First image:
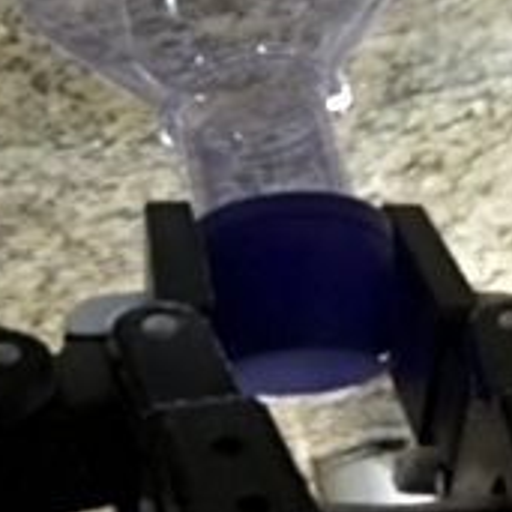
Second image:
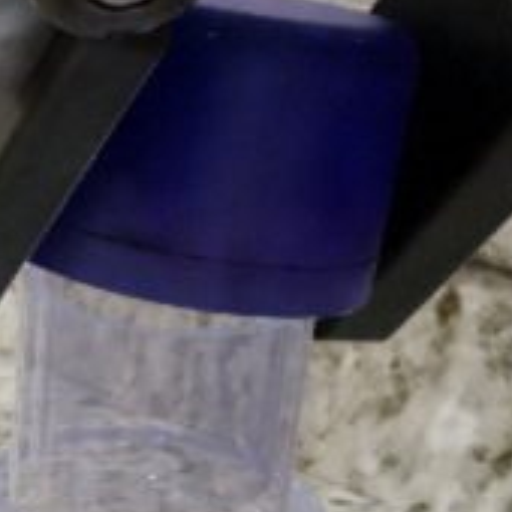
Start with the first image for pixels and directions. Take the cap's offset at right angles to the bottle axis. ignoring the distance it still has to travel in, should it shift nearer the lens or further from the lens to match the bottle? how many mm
further from the lens, 2.5 mm

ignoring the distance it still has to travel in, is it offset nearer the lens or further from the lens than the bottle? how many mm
nearer the lens, 2.5 mm

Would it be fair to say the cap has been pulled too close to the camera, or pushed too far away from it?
pulled

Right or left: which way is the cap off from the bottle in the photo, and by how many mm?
Right, 0.9 mm

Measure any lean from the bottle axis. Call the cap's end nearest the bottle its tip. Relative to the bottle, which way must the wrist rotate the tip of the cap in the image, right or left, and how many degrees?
Left, 7.7 degrees

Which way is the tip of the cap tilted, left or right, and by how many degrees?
Right, 7.7 degrees

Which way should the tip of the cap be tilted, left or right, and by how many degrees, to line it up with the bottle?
Left, 7.7 degrees
